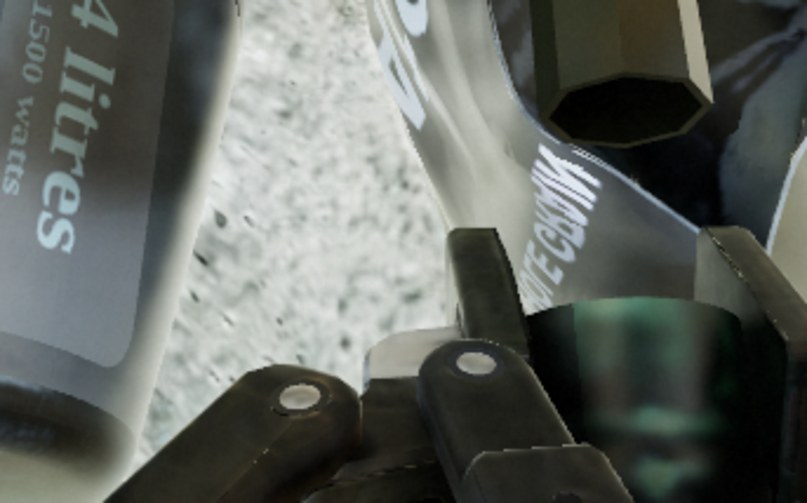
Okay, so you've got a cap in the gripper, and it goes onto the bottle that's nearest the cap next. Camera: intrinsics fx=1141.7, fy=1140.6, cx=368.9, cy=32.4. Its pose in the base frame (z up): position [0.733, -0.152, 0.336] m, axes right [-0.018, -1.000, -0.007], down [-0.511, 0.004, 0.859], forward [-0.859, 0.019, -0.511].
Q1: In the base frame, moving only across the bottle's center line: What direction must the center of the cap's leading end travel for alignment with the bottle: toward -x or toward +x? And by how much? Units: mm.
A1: -x, 4 mm

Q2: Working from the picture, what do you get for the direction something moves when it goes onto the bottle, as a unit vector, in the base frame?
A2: [0.00, 0.00, -1.00]

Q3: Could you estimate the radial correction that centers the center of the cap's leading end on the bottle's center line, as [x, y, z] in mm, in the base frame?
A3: [-4.4, -5.2, 0.0]

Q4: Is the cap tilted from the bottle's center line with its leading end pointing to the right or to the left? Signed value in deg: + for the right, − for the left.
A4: -1

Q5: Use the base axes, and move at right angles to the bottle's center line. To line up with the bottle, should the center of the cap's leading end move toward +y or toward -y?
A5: -y

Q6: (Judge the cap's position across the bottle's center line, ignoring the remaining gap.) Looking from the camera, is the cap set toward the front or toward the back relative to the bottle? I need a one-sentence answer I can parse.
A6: It is set toward the front.

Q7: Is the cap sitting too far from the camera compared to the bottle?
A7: No

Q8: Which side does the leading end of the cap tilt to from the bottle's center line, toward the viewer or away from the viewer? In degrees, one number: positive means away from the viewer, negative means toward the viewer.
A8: 0

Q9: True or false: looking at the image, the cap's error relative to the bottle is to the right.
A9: False
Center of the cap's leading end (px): [619, 334]
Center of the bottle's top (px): [624, 112]
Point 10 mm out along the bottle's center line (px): [632, 174]
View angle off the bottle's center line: 64 degrees
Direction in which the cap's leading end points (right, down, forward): [0.00, -0.86, 0.52]
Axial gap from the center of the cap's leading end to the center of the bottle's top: 34 mm
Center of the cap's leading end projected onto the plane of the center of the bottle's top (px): [594, 98]
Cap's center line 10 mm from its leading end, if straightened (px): [627, 413]
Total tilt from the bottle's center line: 1 degree
